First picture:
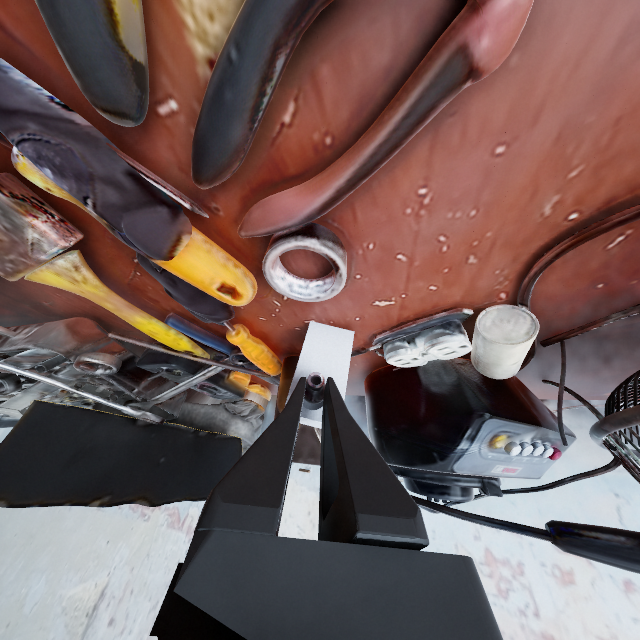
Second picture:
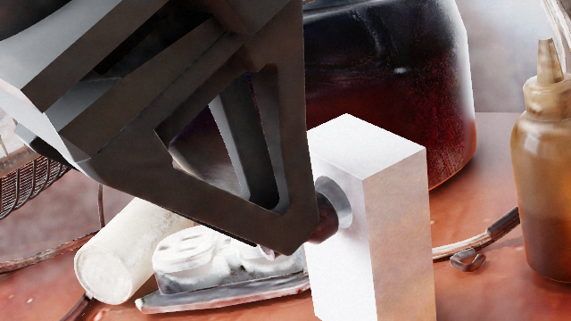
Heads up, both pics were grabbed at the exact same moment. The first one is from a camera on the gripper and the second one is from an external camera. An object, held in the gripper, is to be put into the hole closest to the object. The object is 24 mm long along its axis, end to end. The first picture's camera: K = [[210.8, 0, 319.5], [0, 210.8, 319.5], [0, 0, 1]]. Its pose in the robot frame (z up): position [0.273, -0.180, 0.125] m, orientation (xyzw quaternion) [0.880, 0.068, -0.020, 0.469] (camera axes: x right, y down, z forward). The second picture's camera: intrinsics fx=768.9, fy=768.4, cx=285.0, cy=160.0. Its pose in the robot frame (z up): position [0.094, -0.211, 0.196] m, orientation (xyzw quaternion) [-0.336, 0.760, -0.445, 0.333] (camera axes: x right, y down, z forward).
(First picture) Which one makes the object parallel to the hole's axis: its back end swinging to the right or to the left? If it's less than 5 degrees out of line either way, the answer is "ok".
ok
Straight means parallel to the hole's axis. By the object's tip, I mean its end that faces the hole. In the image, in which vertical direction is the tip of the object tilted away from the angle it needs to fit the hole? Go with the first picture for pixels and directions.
Down
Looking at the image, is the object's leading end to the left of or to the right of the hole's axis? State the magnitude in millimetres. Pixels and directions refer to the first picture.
right, 0.6 mm
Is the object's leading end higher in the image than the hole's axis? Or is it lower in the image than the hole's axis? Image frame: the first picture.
higher
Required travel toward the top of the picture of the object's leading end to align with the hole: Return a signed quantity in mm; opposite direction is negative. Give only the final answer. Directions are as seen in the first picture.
-1.7
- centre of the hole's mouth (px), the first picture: x=312, y=396
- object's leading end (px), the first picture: x=313, y=392
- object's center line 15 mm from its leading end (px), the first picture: x=315, y=385
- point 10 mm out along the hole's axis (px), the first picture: x=313, y=392
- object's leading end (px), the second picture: x=325, y=210
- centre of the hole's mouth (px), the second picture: x=333, y=201
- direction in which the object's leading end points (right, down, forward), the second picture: [0.80, -0.41, 0.44]
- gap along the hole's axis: 3.2 mm
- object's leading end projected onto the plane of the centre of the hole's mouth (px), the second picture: x=333, y=206
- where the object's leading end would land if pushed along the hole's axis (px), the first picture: x=313, y=393
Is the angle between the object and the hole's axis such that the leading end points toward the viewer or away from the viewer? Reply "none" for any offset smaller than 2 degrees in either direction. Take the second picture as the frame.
none
